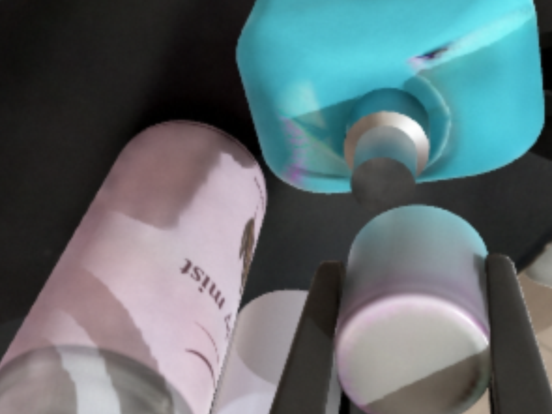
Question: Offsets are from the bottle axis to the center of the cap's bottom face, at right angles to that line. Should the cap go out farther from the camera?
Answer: No
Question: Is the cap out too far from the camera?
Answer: Yes
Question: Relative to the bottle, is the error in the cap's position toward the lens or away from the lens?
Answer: Away from the lens
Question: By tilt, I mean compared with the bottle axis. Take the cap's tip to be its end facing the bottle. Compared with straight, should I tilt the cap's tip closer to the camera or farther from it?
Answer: Closer to the camera.
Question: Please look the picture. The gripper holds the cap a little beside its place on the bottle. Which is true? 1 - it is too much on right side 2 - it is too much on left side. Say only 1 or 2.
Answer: 1
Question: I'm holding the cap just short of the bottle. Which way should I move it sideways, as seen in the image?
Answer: Left.
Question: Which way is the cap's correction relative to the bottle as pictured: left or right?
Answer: Left
